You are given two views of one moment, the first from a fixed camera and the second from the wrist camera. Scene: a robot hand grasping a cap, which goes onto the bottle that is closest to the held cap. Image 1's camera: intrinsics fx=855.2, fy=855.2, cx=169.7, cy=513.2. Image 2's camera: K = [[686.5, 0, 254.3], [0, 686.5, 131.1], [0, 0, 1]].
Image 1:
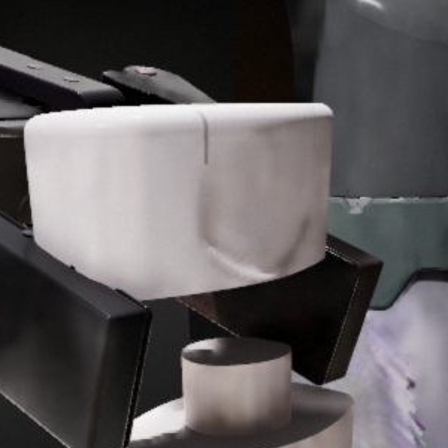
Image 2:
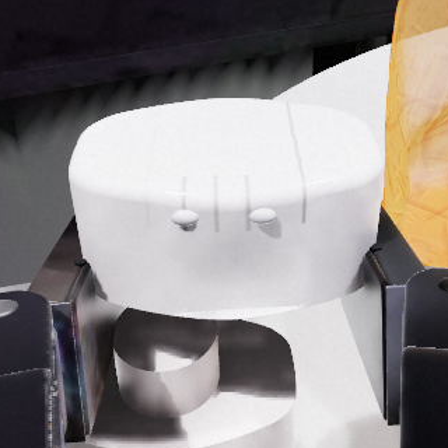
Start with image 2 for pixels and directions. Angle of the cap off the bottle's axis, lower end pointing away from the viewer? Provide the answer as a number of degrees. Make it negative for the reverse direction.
-3

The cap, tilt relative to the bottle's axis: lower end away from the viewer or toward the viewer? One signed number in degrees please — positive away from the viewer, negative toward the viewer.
-3

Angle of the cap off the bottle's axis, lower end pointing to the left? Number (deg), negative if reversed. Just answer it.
0
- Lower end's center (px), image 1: [188, 268]
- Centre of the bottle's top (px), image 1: [236, 349]
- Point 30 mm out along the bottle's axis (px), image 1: [232, 151]
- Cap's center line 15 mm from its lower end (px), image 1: [187, 158]
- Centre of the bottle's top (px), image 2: [164, 329]
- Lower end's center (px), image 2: [230, 253]
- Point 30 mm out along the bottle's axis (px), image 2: [149, 186]
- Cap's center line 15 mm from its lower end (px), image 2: [228, 175]
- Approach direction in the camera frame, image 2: [0.01, 0.86, 0.51]
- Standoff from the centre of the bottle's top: 15 mm
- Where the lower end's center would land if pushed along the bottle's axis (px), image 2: [232, 318]
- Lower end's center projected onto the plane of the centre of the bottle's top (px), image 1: [193, 367]

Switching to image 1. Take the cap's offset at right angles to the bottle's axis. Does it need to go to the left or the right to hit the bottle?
right

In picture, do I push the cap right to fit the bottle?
Yes

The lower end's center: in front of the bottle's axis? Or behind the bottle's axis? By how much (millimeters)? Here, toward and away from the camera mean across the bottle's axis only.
In front, 10 mm

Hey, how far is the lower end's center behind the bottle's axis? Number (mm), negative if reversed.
-10
